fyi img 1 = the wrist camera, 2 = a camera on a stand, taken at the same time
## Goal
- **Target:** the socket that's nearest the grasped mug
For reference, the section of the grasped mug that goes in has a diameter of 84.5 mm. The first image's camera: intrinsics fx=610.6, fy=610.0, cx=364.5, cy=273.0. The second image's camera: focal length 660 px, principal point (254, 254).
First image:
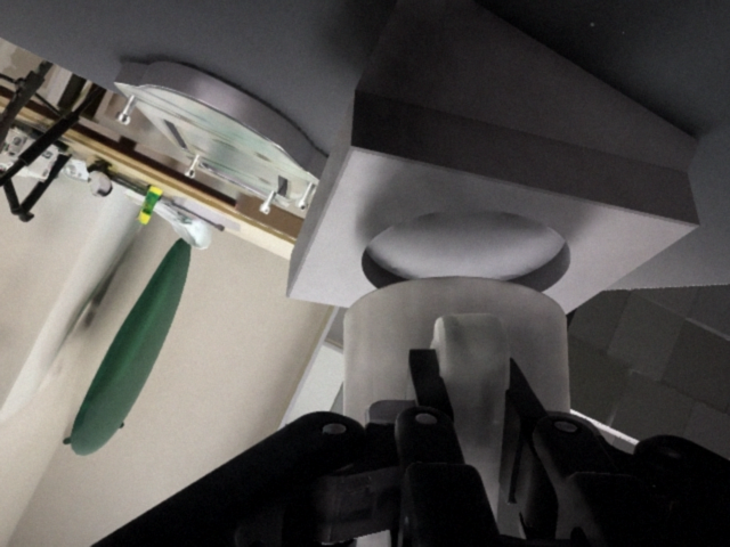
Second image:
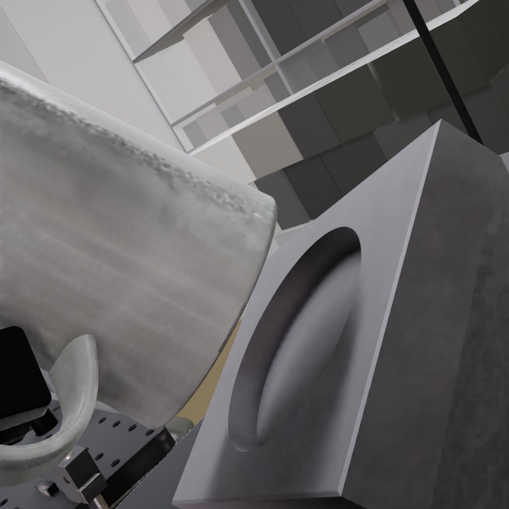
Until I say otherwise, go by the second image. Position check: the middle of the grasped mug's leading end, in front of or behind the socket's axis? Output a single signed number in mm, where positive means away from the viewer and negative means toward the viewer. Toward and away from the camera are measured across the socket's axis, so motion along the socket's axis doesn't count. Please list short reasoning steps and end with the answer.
The second image: leading end at (211, 310), socket at (289, 334)
The first image: leading end at (452, 323), socket at (463, 266)
Let g be the gap along the axis, d the offset away from the second image's camera, and s the offset downward in the second image
s ≈ 5.0 mm
In the second image it looks 26.2 mm out along the axis: 0.95 g + 0.32 d = 26.2
In the first image it looks -4.9 mm across the axis (right is positive): 0.66 d + 0.75 s = -4.9
Solving: g = 32.0 mm, d = -13.1 mm
Final answer: -13.1
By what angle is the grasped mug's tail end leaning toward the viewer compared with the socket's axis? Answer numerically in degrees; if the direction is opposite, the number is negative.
0
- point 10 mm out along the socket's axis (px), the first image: (463, 287)
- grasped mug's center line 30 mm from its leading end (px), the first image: (453, 400)
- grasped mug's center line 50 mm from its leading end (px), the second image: (73, 237)
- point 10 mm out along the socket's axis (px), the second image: (265, 321)
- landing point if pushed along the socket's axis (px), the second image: (293, 352)
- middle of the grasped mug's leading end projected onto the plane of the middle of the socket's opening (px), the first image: (450, 252)
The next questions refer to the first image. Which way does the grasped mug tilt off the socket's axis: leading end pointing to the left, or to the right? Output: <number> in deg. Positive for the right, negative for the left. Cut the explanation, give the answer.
0
